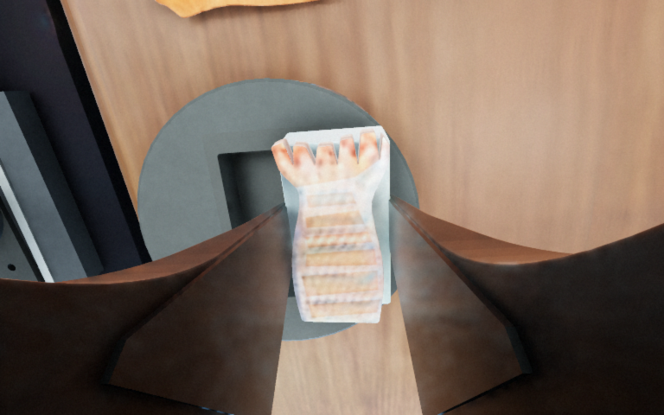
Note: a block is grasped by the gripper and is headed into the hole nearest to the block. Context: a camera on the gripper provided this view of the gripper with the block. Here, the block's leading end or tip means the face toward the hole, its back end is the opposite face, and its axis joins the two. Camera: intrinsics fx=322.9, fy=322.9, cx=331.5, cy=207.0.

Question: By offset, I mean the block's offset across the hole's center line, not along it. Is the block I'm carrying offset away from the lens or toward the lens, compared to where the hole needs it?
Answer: It's offset toward the lens.
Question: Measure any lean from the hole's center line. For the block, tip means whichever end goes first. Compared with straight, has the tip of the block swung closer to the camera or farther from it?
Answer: closer
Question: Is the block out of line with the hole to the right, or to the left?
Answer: right
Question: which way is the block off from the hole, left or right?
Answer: right
